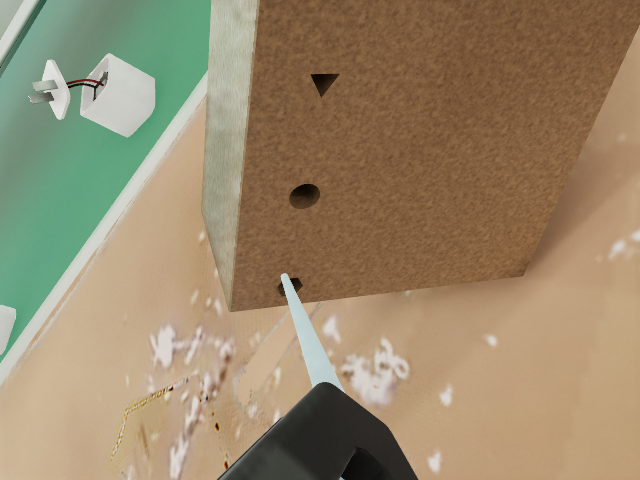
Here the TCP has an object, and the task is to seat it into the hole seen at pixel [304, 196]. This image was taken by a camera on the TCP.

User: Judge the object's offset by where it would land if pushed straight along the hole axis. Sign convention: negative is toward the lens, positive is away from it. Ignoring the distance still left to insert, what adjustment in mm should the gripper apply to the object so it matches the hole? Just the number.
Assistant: -4.5

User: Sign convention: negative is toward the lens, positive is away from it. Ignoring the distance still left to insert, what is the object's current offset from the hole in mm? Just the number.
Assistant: 4.5

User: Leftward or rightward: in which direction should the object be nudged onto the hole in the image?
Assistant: Rightward

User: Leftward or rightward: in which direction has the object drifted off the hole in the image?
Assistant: Leftward
